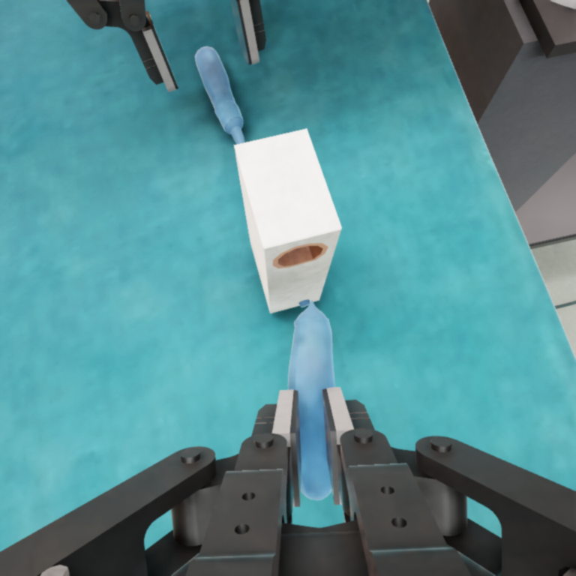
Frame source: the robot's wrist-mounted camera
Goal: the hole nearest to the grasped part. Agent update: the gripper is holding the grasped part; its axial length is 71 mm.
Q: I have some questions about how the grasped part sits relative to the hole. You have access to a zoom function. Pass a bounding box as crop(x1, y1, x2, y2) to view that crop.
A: crop(150, 170, 450, 470)
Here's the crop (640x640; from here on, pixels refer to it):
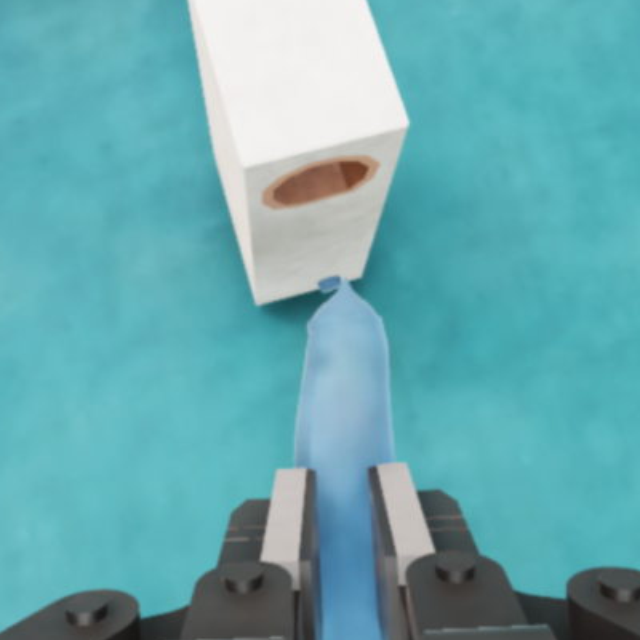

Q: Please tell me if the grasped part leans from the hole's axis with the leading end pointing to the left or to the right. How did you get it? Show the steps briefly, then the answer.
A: Leading end at (345, 275)
50 mm back along its center line: (342, 564)
If it were straight, that would be at (432, 553)
The difference has a component of 89.3 px to the left
At about 5.98 px/mm, that's 89.3 / 5.98 = 14.9 mm
Its tail end leans asin(14.9 / 50) = 17° that way, so its leading end points to the right
Final answer: Right

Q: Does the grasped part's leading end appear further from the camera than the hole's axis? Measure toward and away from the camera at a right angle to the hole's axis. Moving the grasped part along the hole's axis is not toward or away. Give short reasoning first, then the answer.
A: Leading end at (345, 275), hole at (320, 183)
Gap along the axis ≈ 15.8 mm
Pushed straight in, it lands at (321, 197)
Its miss has a component of 13.3 px further from the camera
Scale that way ≈ 1.86 px/mm
Offset = 13.3 / 1.86 = 7.2 mm
Final answer: Yes

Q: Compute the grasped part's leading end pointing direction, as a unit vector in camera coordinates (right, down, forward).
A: [0.03, -0.96, 0.26]

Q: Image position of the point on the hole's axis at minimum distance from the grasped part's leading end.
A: (346, 264)
